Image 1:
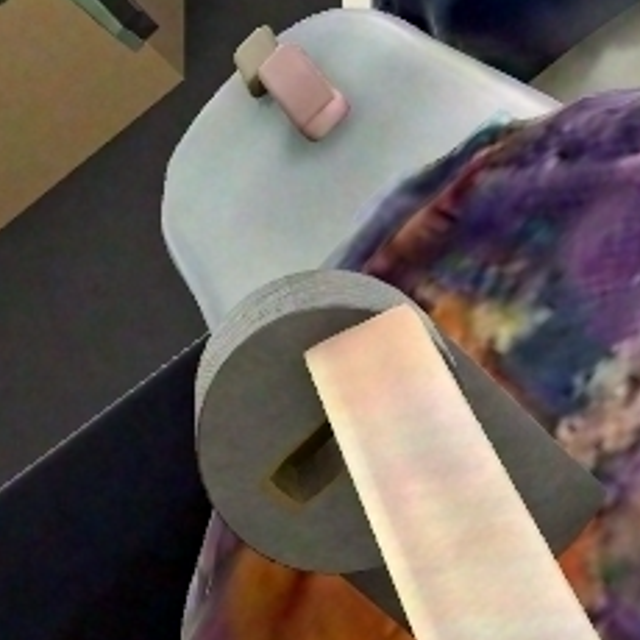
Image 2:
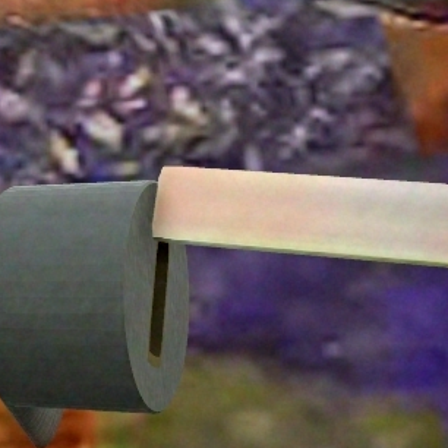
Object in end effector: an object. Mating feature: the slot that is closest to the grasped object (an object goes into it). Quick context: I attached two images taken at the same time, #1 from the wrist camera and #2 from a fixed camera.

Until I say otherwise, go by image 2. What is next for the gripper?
Swing the object's tail end 6 deg up in the image and 9 deg toward the camera, pivoting on its leading end. Roll it 20 deg counterclockwise, as seen from its tail end. Shift the object 20.2 mm down in the image and 5.7 mm away from the camera. Then push it straight in.

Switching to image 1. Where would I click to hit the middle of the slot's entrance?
(338, 442)

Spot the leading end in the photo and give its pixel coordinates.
(358, 330)

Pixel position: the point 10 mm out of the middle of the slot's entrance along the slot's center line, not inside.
(342, 457)

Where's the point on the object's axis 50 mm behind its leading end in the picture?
(415, 449)

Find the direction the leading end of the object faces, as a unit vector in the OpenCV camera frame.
[-0.24, -0.36, 0.90]

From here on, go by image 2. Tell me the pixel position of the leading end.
(154, 202)

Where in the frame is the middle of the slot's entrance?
(159, 295)

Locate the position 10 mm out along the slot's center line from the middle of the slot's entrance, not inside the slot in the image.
(205, 296)

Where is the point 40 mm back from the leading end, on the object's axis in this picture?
(352, 217)

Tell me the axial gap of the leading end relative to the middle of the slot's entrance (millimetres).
1.0 mm

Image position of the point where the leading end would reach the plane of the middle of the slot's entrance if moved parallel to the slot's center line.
(149, 202)

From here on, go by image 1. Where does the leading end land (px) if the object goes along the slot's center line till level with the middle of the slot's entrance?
(358, 328)
